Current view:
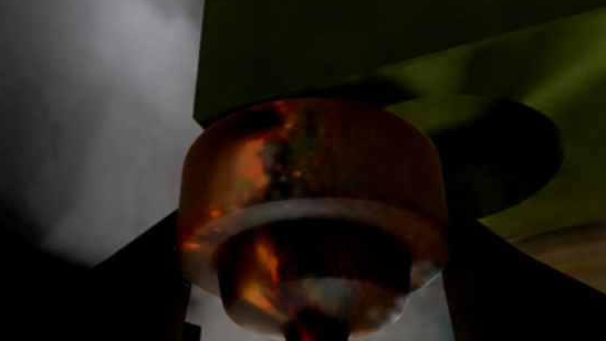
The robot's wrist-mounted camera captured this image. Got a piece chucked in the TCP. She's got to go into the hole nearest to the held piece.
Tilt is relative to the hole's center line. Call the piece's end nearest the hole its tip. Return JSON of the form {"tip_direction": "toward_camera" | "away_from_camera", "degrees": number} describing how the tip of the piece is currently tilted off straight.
{"tip_direction": "away_from_camera", "degrees": 2}
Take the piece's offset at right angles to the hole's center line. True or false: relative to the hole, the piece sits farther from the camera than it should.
False
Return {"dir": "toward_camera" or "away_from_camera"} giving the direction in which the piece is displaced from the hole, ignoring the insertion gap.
{"dir": "toward_camera"}
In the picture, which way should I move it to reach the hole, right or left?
right
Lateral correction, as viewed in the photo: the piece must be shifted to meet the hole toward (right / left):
Right
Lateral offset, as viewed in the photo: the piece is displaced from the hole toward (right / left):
Left
